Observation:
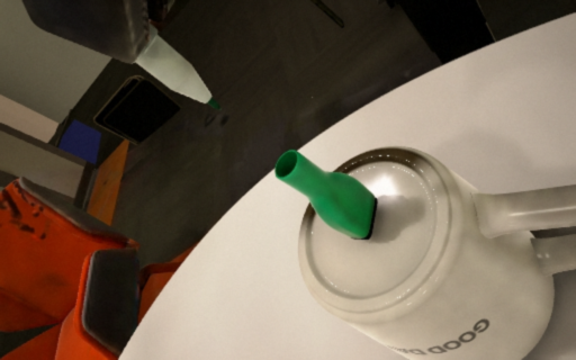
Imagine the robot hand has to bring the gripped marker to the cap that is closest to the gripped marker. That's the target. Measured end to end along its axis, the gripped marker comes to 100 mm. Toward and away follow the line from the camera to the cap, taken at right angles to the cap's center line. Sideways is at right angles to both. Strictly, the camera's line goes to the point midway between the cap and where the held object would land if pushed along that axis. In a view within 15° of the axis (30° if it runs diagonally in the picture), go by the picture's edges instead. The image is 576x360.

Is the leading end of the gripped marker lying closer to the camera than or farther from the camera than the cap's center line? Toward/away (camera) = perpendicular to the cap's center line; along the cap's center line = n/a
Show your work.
Leading end at (221, 110), cap at (286, 164)
Gap along the axis ≈ 27.0 mm
Pushed straight in, it lands at (286, 155)
Its miss has a component of 4.4 px farther from the camera
Scale that way ≈ 1.8 px/mm
Offset = 4.4 / 1.8 = 2.4 mm
Final answer: farther
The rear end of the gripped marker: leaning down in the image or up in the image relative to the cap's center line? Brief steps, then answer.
Leading end at (221, 110)
20 mm back along its center line: (161, 61)
If it were straight, that would be at (158, 66)
The difference has a component of 5.9 px up in the image
At about 4.05 px/mm, that's 5.9 / 4.05 = 1.5 mm
Its rear end leans asin(1.5 / 20) = 4° that way, so its leading end points down in the image
Final answer: up
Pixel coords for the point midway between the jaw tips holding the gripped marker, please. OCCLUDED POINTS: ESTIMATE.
(112, 14)
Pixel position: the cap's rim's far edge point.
(279, 159)
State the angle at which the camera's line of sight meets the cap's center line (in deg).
54°
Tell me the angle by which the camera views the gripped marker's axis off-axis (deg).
69°
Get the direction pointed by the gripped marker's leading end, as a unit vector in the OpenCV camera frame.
[0.64, 0.50, 0.58]
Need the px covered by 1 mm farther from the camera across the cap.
1.8
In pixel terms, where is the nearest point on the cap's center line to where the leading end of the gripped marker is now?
(220, 119)
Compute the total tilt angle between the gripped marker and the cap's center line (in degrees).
5°
